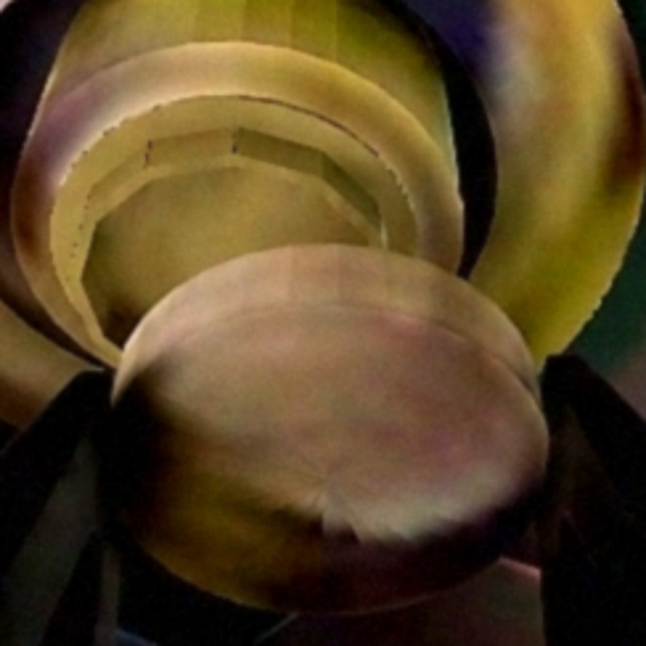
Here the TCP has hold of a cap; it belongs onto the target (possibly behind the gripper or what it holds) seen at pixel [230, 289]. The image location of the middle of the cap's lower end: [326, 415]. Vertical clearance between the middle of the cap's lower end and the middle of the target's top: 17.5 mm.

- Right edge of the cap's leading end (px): [537, 422]
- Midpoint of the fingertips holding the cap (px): [326, 415]
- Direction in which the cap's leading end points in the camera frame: [-0.02, -0.47, 0.88]
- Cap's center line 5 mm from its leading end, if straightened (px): [326, 455]
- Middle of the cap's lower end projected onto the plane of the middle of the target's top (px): [326, 294]
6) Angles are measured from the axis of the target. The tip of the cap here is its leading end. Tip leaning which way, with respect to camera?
Away from the camera.
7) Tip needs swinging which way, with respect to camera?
Toward the camera.
